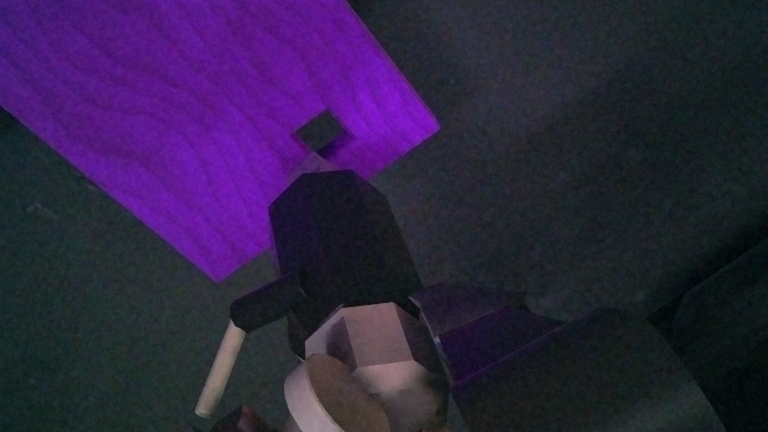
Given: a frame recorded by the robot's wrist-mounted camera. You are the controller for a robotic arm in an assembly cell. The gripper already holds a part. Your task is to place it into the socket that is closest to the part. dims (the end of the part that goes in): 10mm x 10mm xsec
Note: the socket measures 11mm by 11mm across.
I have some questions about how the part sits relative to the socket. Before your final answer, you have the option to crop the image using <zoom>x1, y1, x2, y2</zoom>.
<zoom>220, 90, 420, 290</zoom>
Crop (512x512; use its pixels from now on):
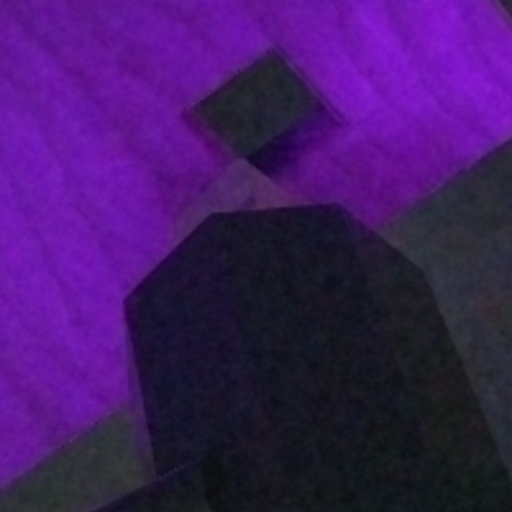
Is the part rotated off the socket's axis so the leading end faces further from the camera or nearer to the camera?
Further
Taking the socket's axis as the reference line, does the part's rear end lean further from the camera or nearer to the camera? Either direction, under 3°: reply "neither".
Nearer
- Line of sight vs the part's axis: 31°
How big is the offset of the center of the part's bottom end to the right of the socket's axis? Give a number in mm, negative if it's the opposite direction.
-4.5
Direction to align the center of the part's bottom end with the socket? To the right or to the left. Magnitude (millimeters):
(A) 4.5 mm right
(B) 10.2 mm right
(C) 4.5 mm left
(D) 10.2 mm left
A
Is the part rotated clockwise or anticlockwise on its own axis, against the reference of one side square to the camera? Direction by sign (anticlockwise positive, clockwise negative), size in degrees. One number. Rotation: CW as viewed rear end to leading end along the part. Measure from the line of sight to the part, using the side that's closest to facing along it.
32
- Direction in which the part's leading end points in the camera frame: [-0.21, -0.53, 0.82]
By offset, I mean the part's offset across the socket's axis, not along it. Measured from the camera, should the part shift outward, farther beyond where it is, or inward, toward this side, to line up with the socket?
Inward
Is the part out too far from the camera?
Yes
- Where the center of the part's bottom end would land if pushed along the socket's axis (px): [230, 181]
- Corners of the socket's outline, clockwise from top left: [176, 118], [275, 48], [345, 128], [248, 195]
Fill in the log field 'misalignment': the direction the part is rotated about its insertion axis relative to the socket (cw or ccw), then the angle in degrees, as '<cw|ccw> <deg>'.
ccw 9
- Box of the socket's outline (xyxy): [176, 48, 345, 195]
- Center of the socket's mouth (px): [262, 123]
